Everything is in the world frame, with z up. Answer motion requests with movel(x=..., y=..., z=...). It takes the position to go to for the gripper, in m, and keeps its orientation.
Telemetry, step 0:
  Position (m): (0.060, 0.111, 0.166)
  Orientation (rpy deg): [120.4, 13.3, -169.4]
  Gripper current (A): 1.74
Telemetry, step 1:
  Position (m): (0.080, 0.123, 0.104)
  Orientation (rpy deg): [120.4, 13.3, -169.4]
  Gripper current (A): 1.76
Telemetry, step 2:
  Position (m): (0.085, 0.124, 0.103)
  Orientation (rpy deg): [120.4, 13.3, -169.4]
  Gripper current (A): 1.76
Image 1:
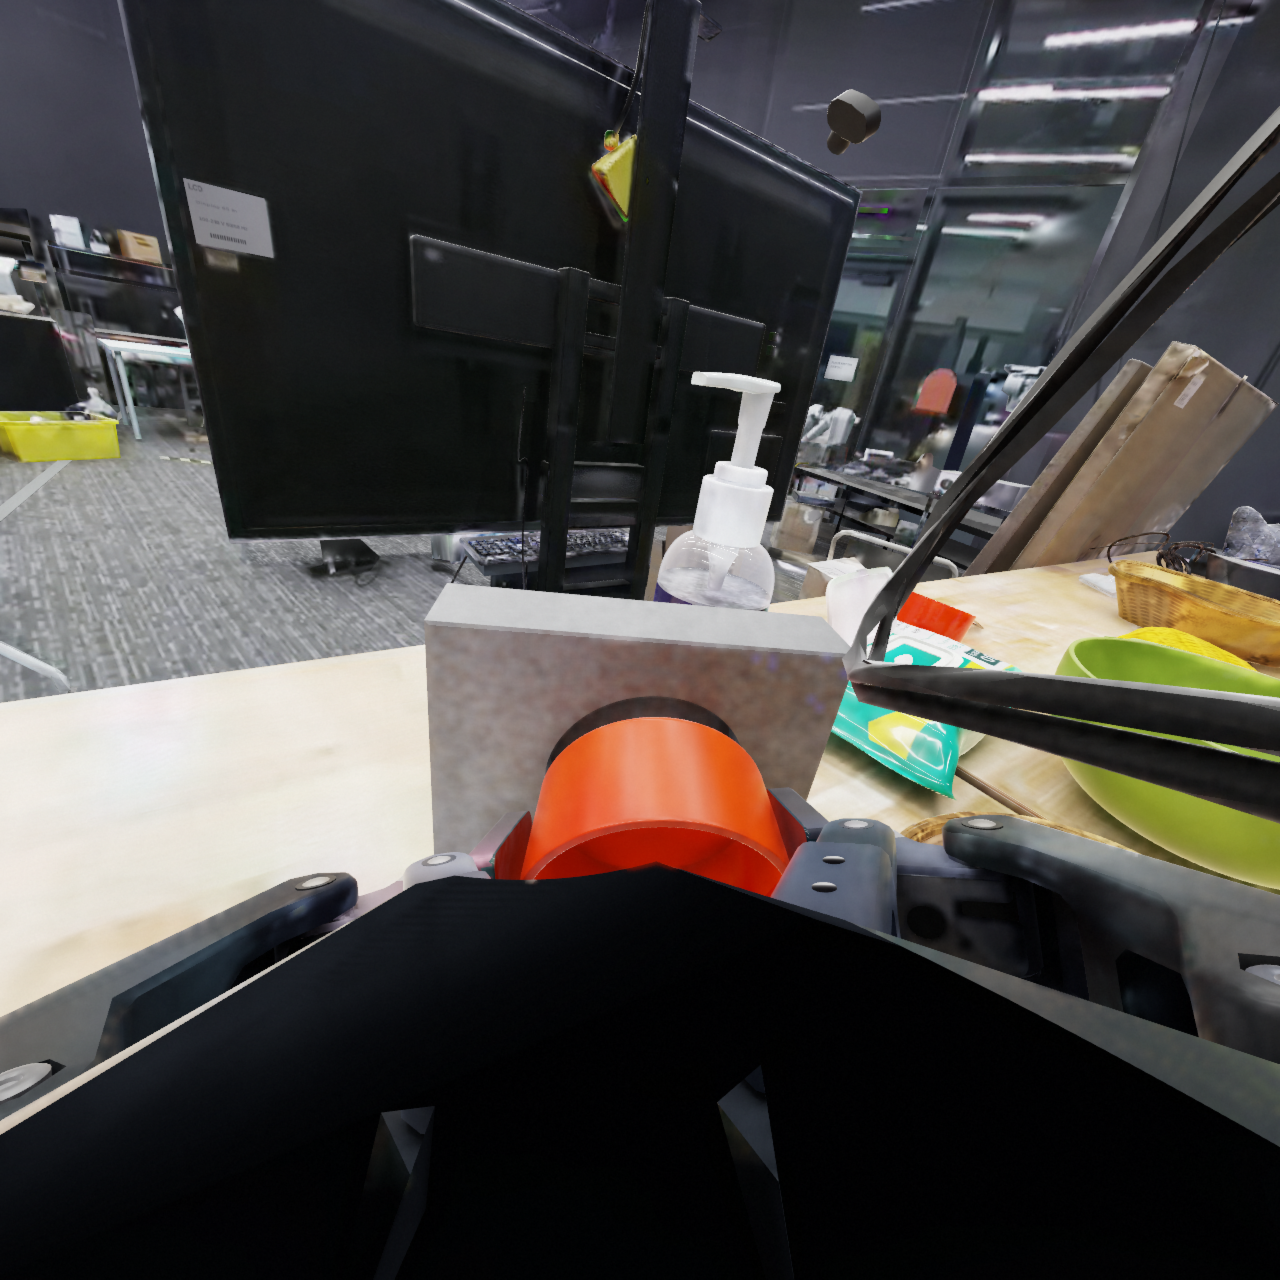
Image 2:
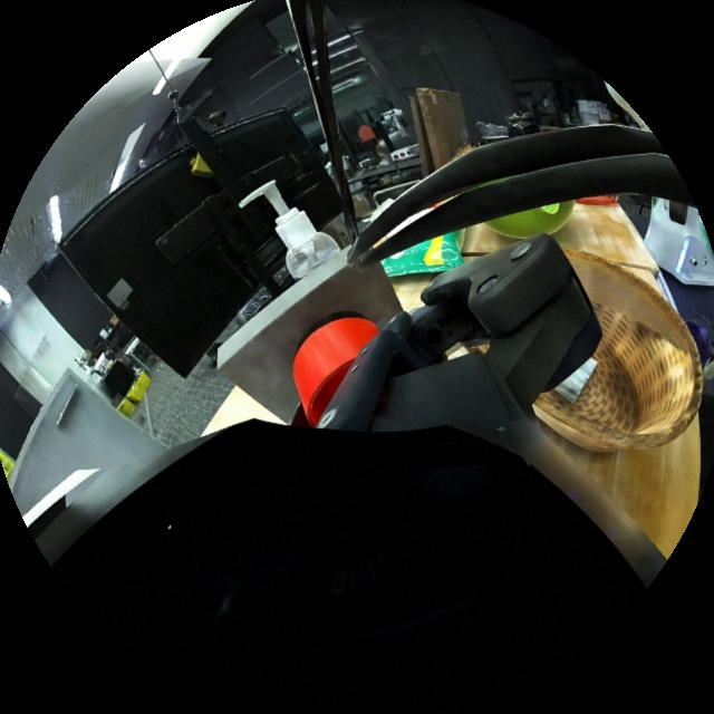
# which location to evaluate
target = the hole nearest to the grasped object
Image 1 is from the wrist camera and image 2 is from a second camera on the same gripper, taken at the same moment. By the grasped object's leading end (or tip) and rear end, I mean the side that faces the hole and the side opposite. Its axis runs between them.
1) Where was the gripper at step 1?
(0.080, 0.123, 0.104)

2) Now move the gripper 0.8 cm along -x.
movel(x=0.077, y=0.124, z=0.103)
